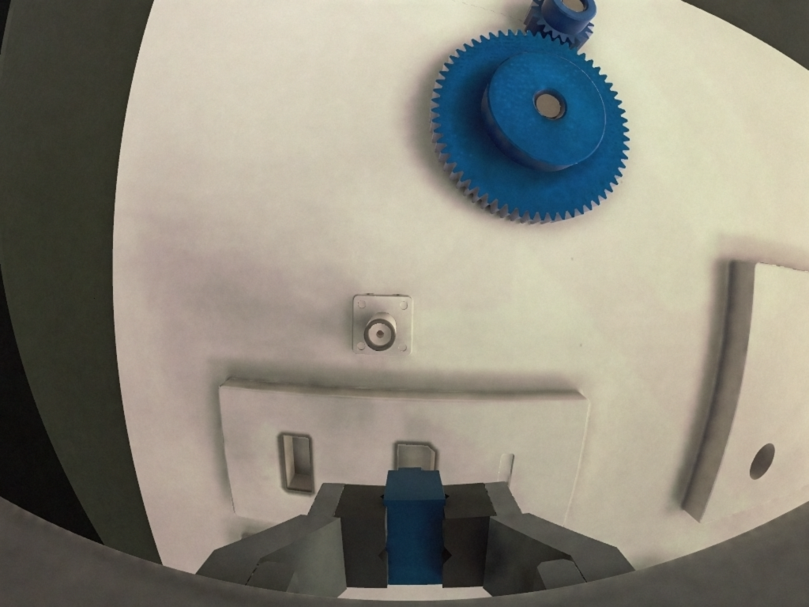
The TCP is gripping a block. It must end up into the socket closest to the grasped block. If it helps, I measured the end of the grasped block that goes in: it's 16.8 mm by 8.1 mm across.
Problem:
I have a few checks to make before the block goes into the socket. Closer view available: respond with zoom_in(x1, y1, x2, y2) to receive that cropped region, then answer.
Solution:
zoom_in(320, 337, 590, 607)
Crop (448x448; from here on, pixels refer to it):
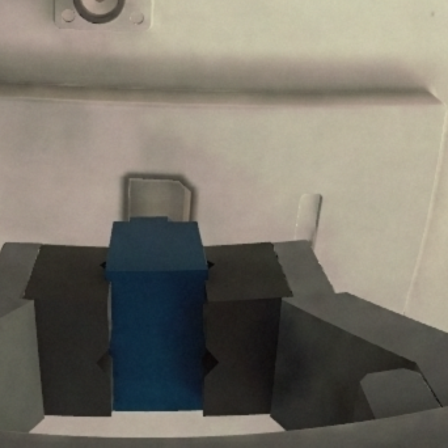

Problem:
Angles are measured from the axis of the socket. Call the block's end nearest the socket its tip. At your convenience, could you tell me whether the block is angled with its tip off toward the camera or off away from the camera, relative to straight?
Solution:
Away

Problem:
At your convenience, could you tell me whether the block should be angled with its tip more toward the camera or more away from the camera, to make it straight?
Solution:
Toward

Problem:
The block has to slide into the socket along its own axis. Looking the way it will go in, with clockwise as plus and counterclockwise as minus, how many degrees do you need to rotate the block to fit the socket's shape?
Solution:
+3.0°

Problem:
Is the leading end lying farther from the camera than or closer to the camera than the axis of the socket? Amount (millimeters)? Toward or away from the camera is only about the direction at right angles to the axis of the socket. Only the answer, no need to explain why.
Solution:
closer, 4.4 mm

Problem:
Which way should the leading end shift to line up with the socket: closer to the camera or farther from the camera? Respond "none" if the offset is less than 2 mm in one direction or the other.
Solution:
farther
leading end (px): (156, 264)
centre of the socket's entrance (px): (158, 226)
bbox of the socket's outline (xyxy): [126, 179, 190, 269]
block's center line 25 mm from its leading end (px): (158, 343)
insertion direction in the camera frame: [0.01, -0.11, 0.99]
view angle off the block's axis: 23.9 degrees
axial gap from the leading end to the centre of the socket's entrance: 19.4 mm
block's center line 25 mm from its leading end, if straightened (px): (158, 370)
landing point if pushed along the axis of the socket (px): (154, 206)
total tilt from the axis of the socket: 10.2 degrees
